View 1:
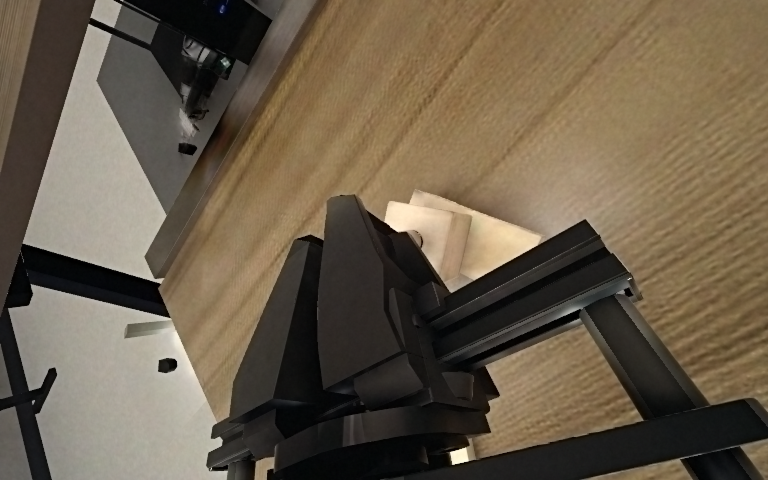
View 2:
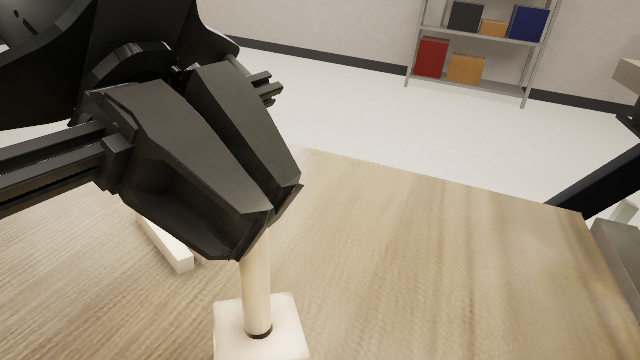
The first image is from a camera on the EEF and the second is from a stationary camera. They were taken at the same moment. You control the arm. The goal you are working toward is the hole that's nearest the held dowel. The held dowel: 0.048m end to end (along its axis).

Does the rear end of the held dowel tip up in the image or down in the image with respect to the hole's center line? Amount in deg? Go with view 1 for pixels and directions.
Down, 4°
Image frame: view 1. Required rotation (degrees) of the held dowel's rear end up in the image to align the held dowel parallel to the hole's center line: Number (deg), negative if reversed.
4
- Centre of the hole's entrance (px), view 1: (411, 242)
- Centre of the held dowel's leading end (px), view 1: (410, 241)
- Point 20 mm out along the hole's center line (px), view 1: (387, 243)
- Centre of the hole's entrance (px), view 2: (258, 327)
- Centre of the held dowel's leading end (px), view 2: (257, 324)
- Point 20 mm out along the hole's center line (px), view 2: (260, 282)
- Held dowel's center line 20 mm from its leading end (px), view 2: (254, 278)
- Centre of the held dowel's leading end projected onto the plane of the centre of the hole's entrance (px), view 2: (257, 328)
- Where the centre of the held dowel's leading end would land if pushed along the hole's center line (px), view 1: (412, 241)
